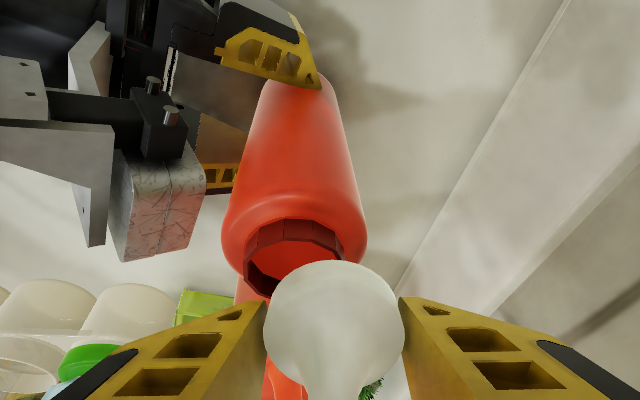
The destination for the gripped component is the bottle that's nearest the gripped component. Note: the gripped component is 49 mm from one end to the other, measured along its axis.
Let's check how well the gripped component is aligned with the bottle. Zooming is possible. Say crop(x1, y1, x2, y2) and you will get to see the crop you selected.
crop(120, 130, 390, 400)
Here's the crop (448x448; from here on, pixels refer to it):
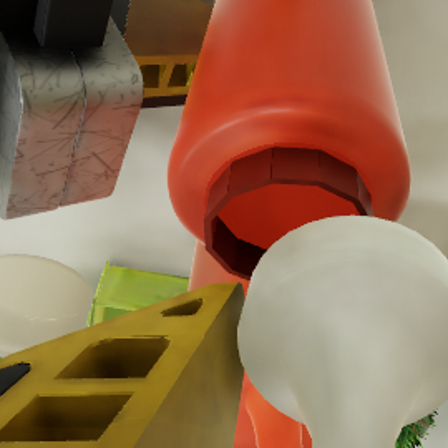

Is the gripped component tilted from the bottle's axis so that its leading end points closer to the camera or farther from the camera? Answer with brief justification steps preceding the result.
If it were straight, the gripped component would be seen about 59° from end-on
It's seen about 41° from end-on
Its back end leans 59 - 41 = 18° closer to the camera, so its leading end points farther from the camera
Answer: farther

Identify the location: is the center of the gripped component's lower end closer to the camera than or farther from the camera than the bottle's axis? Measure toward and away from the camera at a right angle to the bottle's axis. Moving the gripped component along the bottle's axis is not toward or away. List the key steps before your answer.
Leading end at (353, 302), bottle at (289, 239)
Gap along the axis ≈ 11.4 mm
Pushed straight on, it lands at (349, 253)
Its miss has a component of 16.5 px farther from the camera
Scale that way ≈ 3.04 px/mm
Offset = 16.5 / 3.04 = 5.4 mm
Answer: farther

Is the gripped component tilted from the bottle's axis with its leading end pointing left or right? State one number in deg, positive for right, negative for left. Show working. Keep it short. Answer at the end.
Leading end at (353, 302)
20 mm back along its center line: (353, 392)
If it were straight, that would be at (363, 415)
The difference has a component of 10.7 px left
At about 6.31 px/mm, that's 10.7 / 6.31 = 1.7 mm
Its back end leans asin(1.7 / 20) = 5° that way, so its leading end points right
Answer: 5
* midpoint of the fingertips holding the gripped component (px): (352, 303)
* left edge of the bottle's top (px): (203, 243)
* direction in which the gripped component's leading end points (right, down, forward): [0.04, -0.36, 0.93]
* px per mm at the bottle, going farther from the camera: 3.2
